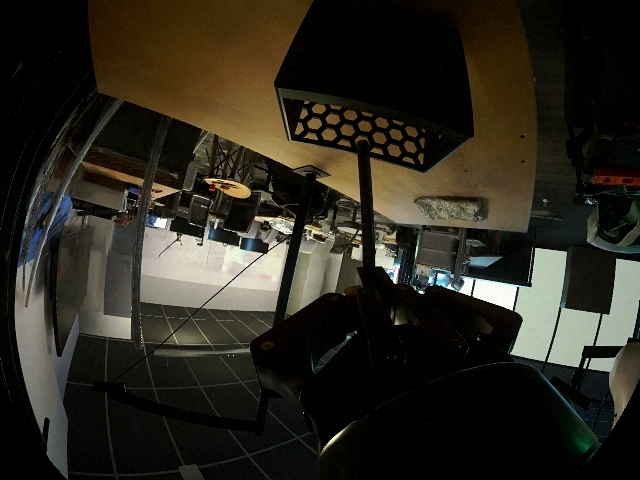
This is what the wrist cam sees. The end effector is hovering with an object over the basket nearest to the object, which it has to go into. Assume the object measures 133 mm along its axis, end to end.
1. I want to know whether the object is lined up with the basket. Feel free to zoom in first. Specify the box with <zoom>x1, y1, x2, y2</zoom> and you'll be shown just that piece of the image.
<zoom>210, 0, 530, 320</zoom>
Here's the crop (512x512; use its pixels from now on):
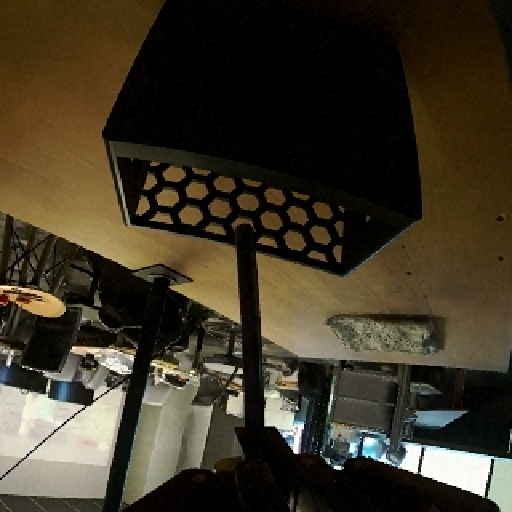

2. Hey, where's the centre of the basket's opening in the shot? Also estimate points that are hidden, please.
[251, 219]

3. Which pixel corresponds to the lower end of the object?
[243, 226]

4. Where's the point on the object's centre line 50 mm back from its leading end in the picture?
[251, 327]

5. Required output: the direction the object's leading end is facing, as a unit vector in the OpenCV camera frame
[-0.03, -1.00, 0.02]

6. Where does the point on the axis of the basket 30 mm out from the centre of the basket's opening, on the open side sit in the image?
[241, 276]

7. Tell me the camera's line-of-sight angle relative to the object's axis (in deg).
66°

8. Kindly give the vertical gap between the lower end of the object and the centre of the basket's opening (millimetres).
2 mm

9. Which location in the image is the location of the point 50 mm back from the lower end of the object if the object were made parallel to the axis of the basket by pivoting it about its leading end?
[225, 323]

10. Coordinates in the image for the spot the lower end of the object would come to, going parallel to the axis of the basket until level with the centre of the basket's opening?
[244, 221]

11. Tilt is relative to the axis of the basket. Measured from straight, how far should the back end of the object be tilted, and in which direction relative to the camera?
4°, toward the camera

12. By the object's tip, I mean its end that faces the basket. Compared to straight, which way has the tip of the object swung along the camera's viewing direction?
Toward the camera

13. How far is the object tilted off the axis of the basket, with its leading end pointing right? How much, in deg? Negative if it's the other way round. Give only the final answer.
-13

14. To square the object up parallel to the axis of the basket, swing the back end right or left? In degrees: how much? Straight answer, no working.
Left, 13°

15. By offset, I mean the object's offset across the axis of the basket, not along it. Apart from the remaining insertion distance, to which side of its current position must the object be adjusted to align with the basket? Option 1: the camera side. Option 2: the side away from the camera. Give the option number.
1

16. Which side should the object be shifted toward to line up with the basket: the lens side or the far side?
the lens side

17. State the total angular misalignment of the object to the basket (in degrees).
14°
